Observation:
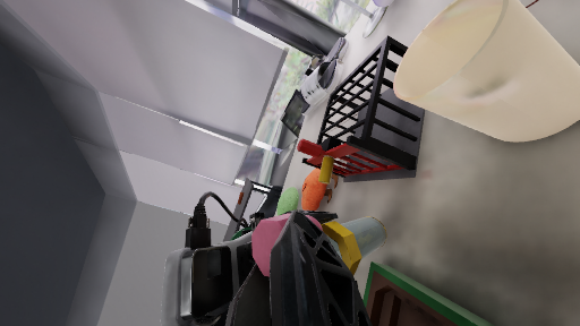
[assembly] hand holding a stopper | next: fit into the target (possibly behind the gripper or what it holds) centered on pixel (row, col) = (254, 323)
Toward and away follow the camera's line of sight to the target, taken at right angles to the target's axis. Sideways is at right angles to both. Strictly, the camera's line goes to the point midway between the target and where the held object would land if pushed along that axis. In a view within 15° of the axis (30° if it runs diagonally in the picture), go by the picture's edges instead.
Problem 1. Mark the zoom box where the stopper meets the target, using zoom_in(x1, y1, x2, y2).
zoom_in(210, 150, 370, 310)
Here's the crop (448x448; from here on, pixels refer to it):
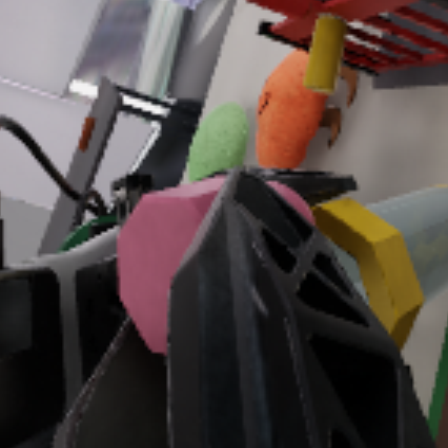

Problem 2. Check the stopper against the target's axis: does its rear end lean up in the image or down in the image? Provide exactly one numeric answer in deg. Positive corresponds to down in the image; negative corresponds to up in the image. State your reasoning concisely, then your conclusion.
Leading end at (281, 227)
30 mm back along its center line: (195, 264)
If it were straight, that would be at (186, 253)
The difference has a component of 13.4 px down in the image
At about 5.74 px/mm, that's 13.4 / 5.74 = 2.3 mm
Its rear end leans asin(2.3 / 30) = 4° that way, so its leading end points up in the image
=> 4

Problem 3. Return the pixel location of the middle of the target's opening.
(318, 290)

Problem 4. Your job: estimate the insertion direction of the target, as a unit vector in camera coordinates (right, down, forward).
[0.68, 0.10, 0.73]

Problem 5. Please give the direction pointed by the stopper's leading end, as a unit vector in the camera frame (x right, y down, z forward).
[0.62, 0.06, 0.78]

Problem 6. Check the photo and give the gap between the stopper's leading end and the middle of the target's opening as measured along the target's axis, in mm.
5.5 mm

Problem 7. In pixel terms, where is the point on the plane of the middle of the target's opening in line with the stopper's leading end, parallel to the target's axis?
(294, 223)

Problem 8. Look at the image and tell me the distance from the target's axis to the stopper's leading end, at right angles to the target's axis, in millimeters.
15.1 mm
